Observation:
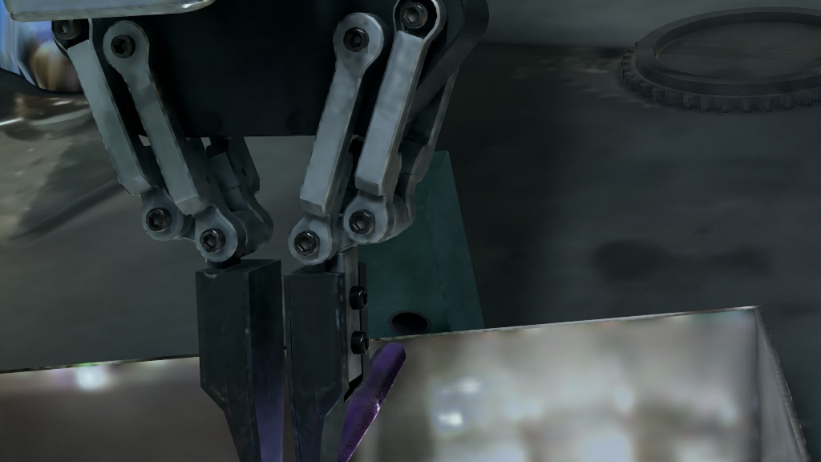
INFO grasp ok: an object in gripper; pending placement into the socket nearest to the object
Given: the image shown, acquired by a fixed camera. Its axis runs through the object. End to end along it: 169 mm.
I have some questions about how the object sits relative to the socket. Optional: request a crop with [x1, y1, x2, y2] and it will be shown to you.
[310, 280, 480, 450]
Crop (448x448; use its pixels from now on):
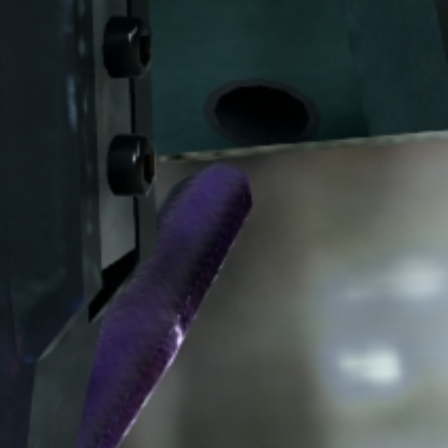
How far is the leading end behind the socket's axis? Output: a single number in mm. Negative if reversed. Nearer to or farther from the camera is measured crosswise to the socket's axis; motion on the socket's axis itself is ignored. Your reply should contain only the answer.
-3.3
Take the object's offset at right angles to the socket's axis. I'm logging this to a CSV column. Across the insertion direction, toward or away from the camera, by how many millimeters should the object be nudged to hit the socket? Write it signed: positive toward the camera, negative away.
-3.3
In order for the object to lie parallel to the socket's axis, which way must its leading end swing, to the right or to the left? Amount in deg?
5 deg left
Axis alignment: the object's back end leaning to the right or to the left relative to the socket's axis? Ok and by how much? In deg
5 deg left
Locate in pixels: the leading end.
[227, 173]
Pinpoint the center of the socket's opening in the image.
[261, 114]
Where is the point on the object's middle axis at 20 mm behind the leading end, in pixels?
[171, 266]
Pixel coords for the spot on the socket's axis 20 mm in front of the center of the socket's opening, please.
[225, 207]
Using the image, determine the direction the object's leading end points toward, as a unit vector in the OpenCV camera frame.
[0.27, -0.40, 0.87]
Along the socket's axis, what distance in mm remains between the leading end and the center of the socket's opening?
18.9 mm
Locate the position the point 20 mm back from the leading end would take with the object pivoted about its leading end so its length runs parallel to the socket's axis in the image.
[188, 272]
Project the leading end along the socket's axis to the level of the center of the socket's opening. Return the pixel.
[262, 86]
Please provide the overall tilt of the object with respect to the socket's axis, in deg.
5
